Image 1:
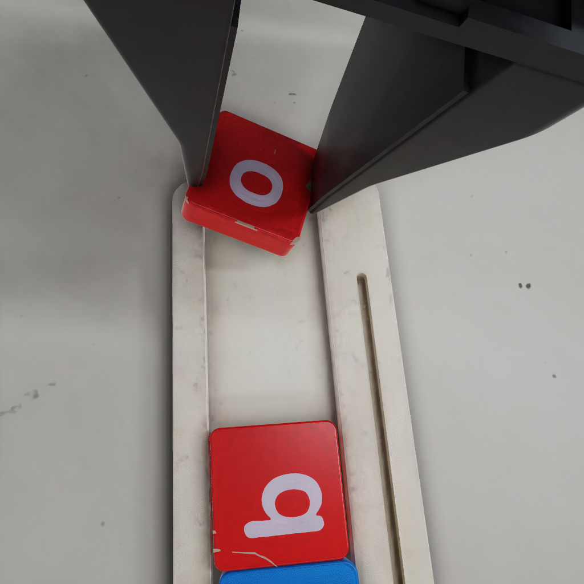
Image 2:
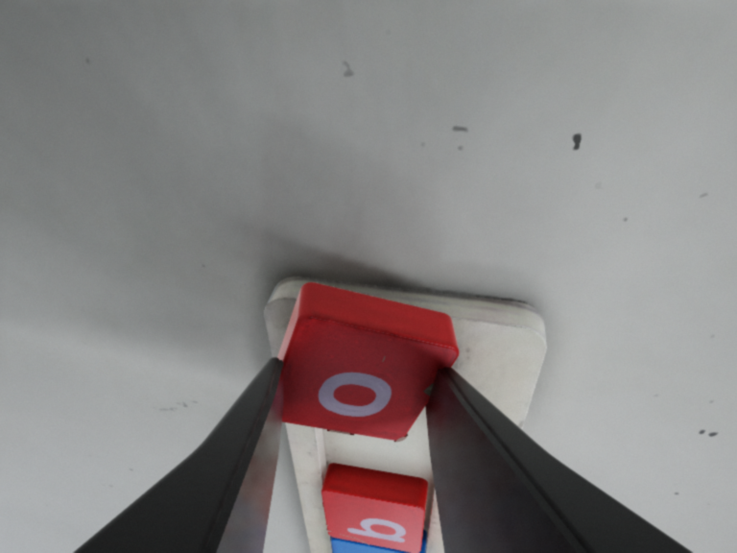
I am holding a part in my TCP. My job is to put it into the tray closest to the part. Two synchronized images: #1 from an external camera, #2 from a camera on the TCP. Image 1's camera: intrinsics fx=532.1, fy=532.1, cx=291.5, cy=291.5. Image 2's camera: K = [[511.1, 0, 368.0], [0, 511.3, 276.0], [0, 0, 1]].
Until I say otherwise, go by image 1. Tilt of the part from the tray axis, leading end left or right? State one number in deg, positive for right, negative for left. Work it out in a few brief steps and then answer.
Leading end at (250, 192)
10 mm back along its center line: (259, 173)
If it were straight, that would be at (250, 173)
The difference has a component of 8.4 px right
At about 3.76 px/mm, that's 8.4 / 3.76 = 2.2 mm
Its back end leans asin(2.2 / 10) = 13° that way, so its leading end points left
Answer: -13
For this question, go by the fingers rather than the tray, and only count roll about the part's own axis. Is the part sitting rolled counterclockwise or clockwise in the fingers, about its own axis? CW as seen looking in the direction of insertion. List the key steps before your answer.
Across its leading end, its midline runs from (197, 170) to (301, 212)
Square in the fingers, that would run from (195, 181) to (303, 202)
So it's rolled about 13° clockwise
Answer: Clockwise
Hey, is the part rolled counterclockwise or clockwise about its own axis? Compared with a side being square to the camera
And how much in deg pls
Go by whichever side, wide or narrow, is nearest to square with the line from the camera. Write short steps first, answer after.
Across its leading end, its midline runs from (197, 170) to (301, 212)
Square to the camera, that would run from (199, 167) to (300, 216)
So it's rolled about 5° counterclockwise
Answer: 5 degrees counterclockwise
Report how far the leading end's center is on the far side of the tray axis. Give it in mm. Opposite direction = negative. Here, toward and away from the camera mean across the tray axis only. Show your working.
Image 1: leading end at (250, 192), tray at (267, 304)
Image 2: leading end at (357, 351), tray at (376, 420)
Let g be the gap along the axis, d the offset away from image 1's camera, and s the offset to the right in image 1
s ≈ -6.3 mm
In image 1 it looks 31.0 mm out along the axis: 0.31 g + 0.95 d + 0.07 s = 31.0
In image 2 it looks -12.9 mm out along the axis: 0.83 g - 0.56 d - 0.01 s = -12.9
Solving: g = 5.5 mm, d = 31.3 mm
Answer: 31.3
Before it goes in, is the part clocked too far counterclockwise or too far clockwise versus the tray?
clockwise
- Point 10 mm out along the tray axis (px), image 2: (369, 455)
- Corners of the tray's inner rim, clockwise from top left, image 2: (299, 315), (456, 336), (433, 499), (321, 478)
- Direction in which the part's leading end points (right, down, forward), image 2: [-0.04, -0.63, 0.78]
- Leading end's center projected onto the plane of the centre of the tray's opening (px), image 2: (362, 333)
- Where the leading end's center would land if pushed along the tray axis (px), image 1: (250, 201)
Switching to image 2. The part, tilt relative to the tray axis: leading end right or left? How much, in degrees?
13 degrees left
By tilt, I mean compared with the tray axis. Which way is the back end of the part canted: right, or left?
It's canted right.
